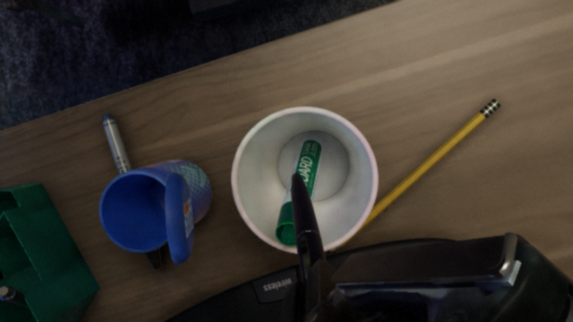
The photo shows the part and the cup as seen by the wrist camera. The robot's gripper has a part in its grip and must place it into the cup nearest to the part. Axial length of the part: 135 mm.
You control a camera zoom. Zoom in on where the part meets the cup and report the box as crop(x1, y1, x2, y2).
crop(160, 40, 440, 320)
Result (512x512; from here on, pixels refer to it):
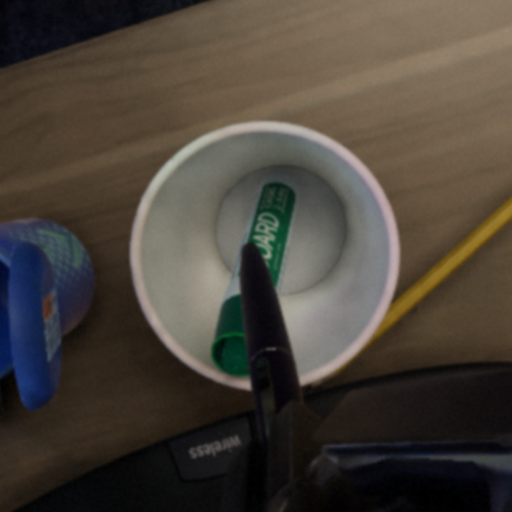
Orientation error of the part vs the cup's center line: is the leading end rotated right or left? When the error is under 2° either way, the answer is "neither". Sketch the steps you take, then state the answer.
Leading end at [250, 250]
50 mm back along its center line: [264, 326]
If it were straight, that would be at [232, 274]
The difference has a component of 31.1 px right
At about 4.07 px/mm, that's 31.1 / 4.07 = 7.6 mm
Its tail end leans asin(7.6 / 50) = 9° that way, so its leading end points left
Answer: Left
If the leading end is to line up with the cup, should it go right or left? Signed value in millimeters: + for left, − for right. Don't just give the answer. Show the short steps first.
Leading end at [250, 250], cup at [262, 258]
Gap along the axis ≈ 27.7 mm
Pushed straight in, it lands at [257, 240]
Its miss has a component of 5.2 px left
Scale that way ≈ 3.05 px/mm
Offset = 5.2 / 3.05 = 1.7 mm
Answer: -1.7
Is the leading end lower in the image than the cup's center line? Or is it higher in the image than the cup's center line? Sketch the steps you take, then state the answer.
Leading end at [250, 250], cup at [262, 258]
Gap along the axis ≈ 27.7 mm
Pushed straight in, it lands at [257, 240]
Its miss has a component of 17.7 px up in the image
Scale that way ≈ 3.03 px/mm
Offset = 17.7 / 3.03 = 5.8 mm
Answer: Higher
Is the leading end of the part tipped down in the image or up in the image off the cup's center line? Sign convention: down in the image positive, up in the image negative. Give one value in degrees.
-15
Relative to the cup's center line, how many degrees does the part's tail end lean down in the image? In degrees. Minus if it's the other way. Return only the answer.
15
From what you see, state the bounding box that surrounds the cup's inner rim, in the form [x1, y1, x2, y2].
[138, 131, 388, 381]
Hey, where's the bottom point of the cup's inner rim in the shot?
[262, 382]
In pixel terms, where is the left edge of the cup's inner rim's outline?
[138, 256]
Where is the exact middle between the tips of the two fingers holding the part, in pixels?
[301, 457]
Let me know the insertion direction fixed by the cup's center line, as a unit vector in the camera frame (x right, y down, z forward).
[0.11, -0.09, 0.99]
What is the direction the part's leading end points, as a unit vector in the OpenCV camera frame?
[-0.05, -0.35, 0.94]
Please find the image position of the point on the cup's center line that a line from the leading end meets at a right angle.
[255, 269]
